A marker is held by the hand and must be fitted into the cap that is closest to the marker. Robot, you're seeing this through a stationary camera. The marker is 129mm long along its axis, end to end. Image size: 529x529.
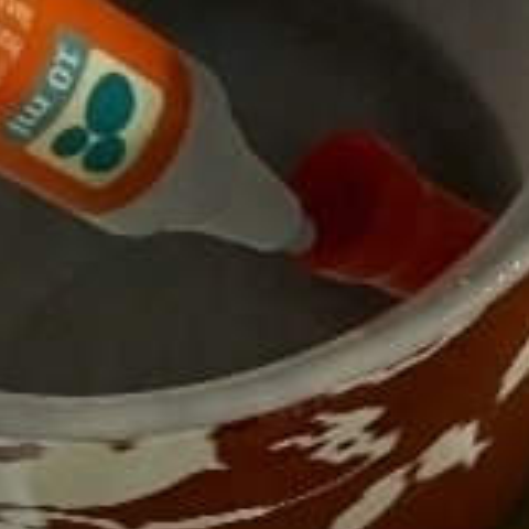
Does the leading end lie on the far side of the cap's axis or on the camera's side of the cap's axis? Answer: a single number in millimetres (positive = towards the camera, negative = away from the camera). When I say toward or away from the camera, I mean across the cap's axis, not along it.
7.4

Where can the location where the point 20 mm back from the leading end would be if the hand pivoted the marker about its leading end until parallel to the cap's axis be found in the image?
[158, 171]

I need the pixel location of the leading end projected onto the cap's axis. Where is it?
[278, 172]

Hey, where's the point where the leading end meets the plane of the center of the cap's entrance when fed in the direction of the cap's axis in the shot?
[360, 263]

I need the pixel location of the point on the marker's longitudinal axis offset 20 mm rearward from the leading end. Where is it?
[184, 166]

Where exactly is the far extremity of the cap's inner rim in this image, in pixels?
[295, 182]

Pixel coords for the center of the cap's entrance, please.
[333, 199]

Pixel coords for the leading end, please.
[304, 238]

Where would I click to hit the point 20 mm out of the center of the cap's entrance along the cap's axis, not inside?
[199, 134]

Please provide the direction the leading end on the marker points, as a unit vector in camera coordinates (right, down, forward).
[0.58, 0.31, 0.75]

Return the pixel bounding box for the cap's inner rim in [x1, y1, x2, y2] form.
[287, 141, 382, 258]

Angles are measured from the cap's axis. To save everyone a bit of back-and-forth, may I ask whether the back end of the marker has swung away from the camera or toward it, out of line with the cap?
Toward

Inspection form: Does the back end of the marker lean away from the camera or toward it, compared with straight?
The back end leans 7.8° toward the camera.

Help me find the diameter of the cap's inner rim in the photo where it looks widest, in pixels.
123

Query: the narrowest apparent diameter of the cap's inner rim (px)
86

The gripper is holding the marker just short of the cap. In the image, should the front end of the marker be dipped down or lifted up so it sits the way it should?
up

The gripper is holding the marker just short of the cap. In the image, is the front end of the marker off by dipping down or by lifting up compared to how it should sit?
down
